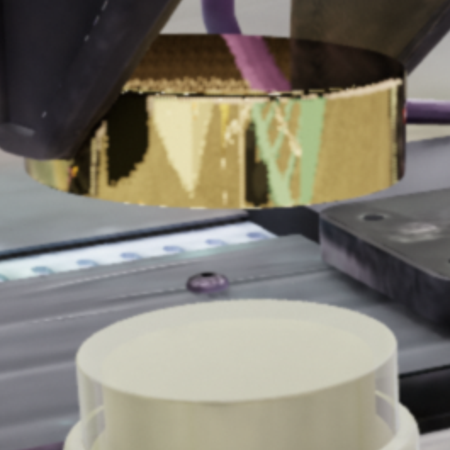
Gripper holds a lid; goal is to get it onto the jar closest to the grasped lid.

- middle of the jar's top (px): (237, 346)
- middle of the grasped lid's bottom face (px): (216, 167)
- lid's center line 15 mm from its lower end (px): (216, 65)
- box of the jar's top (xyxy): [75, 298, 397, 400]
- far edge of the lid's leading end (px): (214, 132)
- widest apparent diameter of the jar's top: 323 px
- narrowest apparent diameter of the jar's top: 101 px
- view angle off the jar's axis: 72°
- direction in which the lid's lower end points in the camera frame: [-0.04, 0.95, 0.31]
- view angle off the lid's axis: 78°
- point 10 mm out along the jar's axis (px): (234, 282)
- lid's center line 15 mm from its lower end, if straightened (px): (211, 66)
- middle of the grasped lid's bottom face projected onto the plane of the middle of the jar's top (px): (226, 343)
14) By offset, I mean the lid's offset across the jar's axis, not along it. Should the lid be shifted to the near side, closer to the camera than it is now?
Yes
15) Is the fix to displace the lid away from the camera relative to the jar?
No
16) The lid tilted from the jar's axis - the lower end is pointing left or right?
left
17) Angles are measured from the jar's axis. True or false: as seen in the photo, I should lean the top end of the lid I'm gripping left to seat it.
True
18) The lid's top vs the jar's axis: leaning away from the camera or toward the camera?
away
